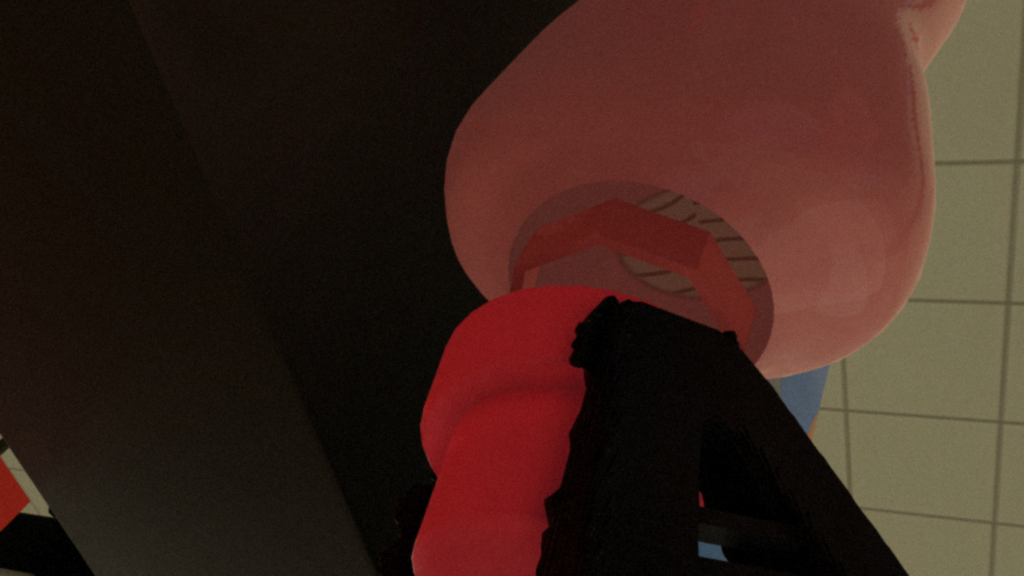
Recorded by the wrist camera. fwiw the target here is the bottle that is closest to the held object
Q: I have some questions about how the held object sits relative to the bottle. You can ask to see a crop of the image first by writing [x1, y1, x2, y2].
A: [370, 0, 930, 560]
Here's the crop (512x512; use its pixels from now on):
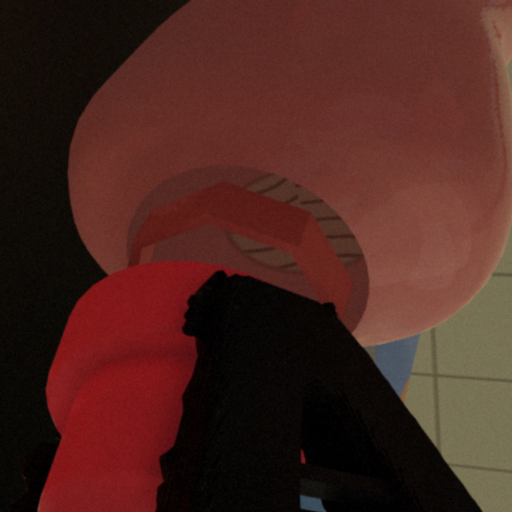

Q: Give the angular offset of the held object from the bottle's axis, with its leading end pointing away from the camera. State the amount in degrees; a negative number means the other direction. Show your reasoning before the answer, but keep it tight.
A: If it were straight, the held object would be seen about 46° from end-on
It's seen about 49° from end-on
Its back end leans 49 - 46 = 3° away from the camera, so its leading end points towards the camera
Final answer: -3

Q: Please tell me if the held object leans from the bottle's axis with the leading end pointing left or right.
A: left

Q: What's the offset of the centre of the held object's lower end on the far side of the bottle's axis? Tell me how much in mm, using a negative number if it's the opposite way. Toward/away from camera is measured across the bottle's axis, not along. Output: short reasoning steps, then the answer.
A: Leading end at [200, 365], bottle at [224, 311]
Gap along the axis ≈ 6.4 mm
Pushed straight on, it lands at [214, 334]
Its miss has a component of 24.8 px away from the camera
Scale that way ≈ 5.43 px/mm
Offset = 24.8 / 5.43 = 4.6 mm
Final answer: 4.6
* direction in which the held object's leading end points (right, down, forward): [0.23, -0.66, 0.71]
